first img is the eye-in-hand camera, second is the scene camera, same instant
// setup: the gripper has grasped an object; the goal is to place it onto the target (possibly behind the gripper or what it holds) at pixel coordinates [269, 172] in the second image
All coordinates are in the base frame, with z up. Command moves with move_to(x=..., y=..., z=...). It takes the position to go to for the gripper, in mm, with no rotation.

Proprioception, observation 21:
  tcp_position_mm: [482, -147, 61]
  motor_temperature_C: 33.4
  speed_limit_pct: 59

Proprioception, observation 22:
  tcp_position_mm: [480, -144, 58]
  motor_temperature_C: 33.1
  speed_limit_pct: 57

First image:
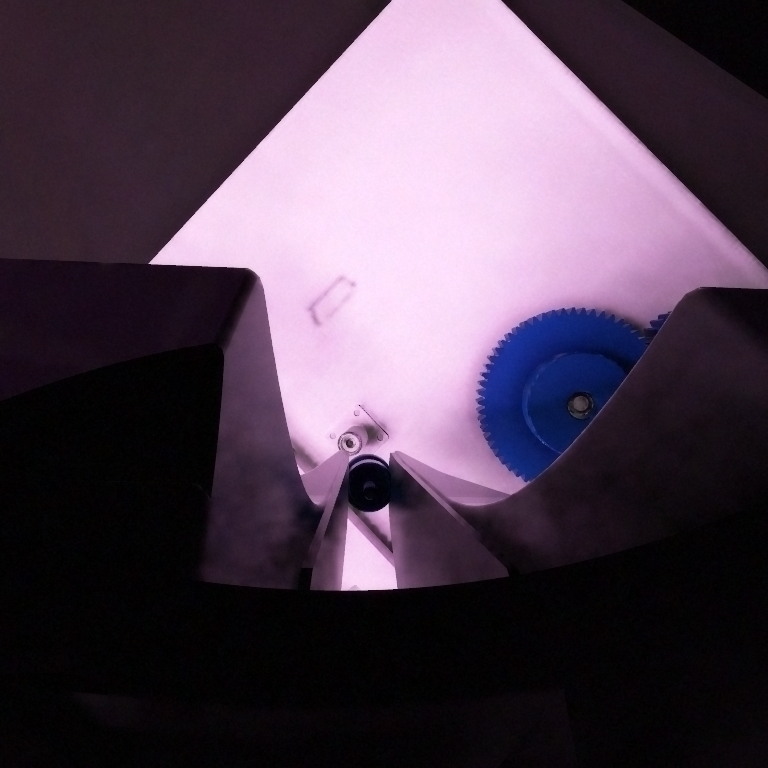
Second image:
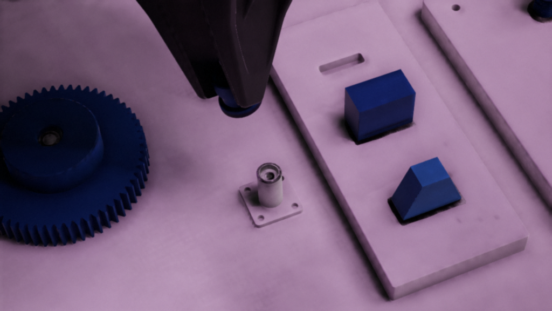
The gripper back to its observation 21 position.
move_to(x=482, y=-147, z=61)
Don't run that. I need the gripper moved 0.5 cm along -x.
move_to(x=475, y=-144, z=58)
